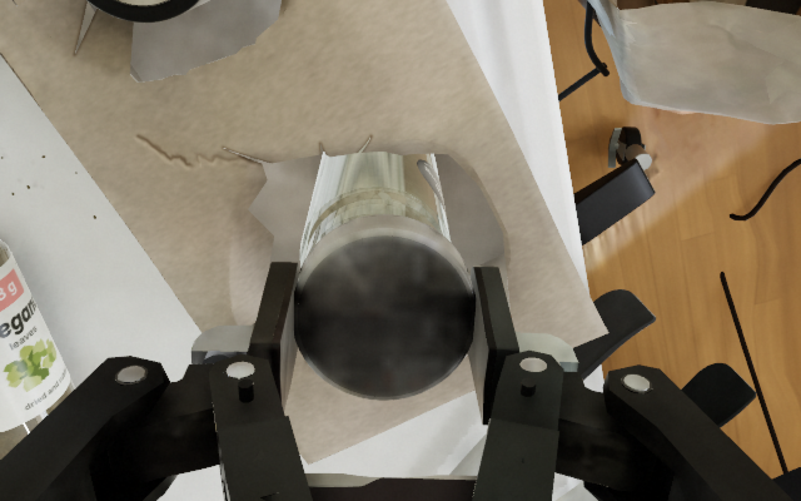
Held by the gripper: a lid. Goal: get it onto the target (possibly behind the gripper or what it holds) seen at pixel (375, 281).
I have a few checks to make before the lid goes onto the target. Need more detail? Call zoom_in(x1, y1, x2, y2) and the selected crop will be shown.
zoom_in(170, 120, 510, 460)
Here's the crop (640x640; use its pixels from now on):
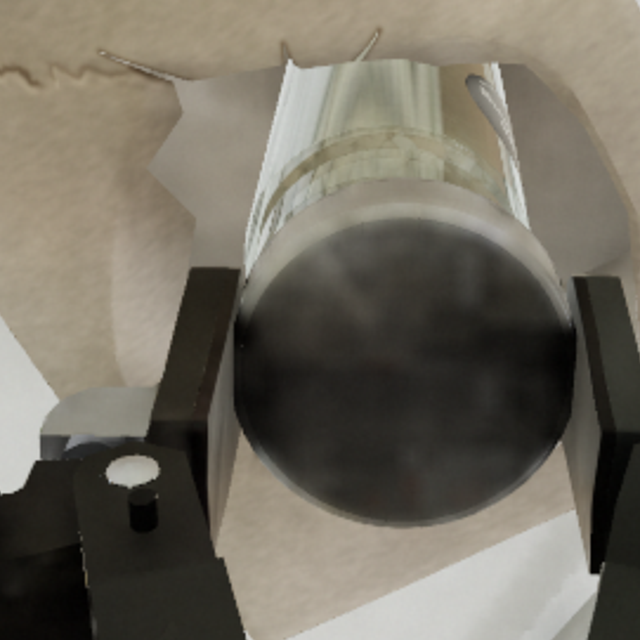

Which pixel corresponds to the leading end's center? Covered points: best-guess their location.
(403, 337)

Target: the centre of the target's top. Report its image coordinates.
(388, 304)

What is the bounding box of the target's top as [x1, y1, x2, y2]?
[250, 177, 526, 421]

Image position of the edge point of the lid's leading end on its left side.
(236, 335)

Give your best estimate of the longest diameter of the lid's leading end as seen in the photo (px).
333 px

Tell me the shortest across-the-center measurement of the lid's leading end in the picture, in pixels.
309 px

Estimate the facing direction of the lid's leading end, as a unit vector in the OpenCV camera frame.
[-0.03, -0.31, 0.95]

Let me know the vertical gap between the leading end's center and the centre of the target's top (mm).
10.2 mm

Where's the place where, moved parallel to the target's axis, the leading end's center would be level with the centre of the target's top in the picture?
(403, 301)

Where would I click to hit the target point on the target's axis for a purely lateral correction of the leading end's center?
(387, 339)

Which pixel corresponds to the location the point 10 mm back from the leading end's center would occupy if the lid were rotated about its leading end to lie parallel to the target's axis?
(403, 375)

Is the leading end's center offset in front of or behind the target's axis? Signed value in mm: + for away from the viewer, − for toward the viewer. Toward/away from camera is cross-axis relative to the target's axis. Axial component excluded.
-0.4

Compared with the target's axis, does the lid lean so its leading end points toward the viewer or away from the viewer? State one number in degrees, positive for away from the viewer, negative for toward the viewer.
7

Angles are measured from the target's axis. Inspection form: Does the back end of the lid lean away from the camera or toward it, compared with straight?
The back end leans 7° toward the camera.

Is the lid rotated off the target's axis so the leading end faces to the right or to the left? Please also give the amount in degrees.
Left, 1°
